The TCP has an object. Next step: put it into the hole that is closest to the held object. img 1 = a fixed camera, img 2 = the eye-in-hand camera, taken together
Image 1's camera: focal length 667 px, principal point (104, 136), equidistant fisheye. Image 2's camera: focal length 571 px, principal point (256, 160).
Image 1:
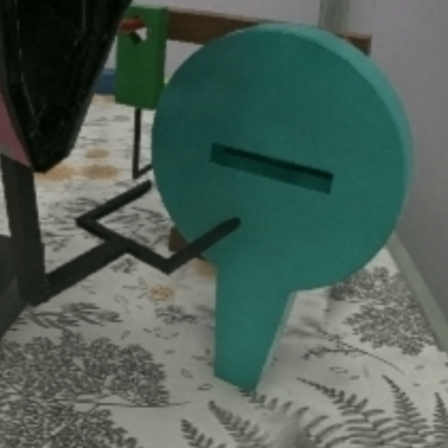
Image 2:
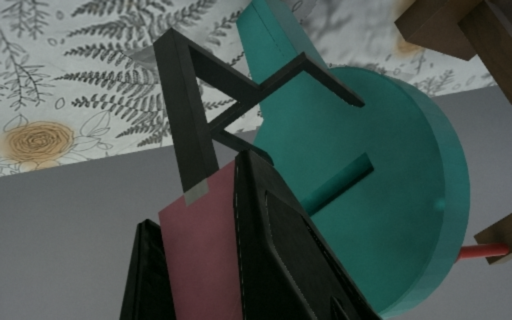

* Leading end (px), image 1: (192, 201)
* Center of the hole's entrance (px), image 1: (269, 167)
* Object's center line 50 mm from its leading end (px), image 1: (94, 259)
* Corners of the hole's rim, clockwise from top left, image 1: (211, 142), (333, 173), (329, 194), (209, 162)
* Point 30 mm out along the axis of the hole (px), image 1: (239, 194)
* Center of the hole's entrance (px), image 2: (326, 193)
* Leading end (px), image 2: (314, 134)
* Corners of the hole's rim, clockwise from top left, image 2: (284, 213), (365, 151), (374, 170), (291, 231)
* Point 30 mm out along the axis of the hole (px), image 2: (275, 189)
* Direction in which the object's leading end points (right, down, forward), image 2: [0.62, 0.31, 0.73]
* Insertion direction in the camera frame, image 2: [0.73, 0.08, 0.67]
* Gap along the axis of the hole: 22.2 mm
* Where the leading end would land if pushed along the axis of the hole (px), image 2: (351, 141)
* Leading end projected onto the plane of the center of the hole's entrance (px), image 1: (216, 182)
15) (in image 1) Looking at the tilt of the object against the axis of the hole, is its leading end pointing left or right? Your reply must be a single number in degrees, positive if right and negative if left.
13
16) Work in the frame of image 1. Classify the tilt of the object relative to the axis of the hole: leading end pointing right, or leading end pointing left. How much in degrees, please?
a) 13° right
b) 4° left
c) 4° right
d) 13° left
a
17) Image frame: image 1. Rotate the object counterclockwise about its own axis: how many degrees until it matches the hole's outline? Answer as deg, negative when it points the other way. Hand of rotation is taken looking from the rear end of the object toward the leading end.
-1
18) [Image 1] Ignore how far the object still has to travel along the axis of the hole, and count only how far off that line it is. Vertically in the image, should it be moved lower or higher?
Higher
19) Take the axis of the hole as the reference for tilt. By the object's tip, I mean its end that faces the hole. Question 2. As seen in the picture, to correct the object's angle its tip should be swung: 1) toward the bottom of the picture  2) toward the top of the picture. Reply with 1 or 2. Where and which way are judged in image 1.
1
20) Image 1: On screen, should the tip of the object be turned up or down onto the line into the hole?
down
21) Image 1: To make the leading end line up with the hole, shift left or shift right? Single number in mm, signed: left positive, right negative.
-22.0
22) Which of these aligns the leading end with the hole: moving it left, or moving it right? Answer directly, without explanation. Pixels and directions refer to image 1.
Right
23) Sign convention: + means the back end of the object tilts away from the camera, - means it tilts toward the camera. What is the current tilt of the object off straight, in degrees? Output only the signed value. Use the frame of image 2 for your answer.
-6
